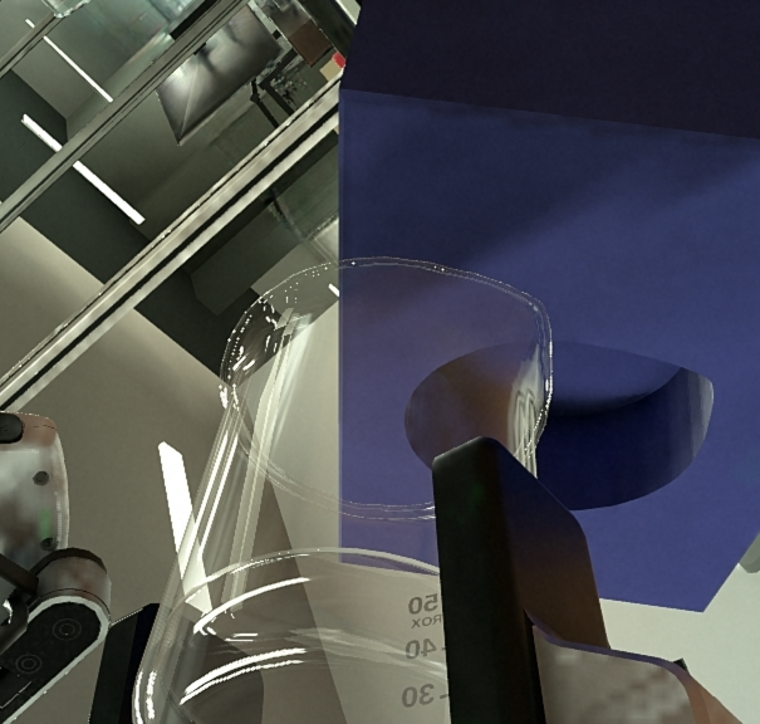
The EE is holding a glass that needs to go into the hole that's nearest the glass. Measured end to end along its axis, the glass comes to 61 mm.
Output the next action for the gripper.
Swing the glass's rear end 4 degrees left and 15 degrees to the far side, pivoting on its leading end. Shift the glass 26.4 mm right and 19.1 mm to the far side. Then push it straight in.
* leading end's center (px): (395, 390)
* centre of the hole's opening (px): (561, 433)
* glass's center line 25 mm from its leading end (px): (382, 511)
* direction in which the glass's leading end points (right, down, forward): [0.06, -0.59, 0.80]
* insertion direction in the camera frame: [0.12, -0.78, 0.62]
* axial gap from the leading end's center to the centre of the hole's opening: 8.6 mm
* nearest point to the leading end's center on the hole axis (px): (560, 476)
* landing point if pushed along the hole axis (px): (403, 346)
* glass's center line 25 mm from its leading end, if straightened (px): (371, 540)
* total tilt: 15 degrees
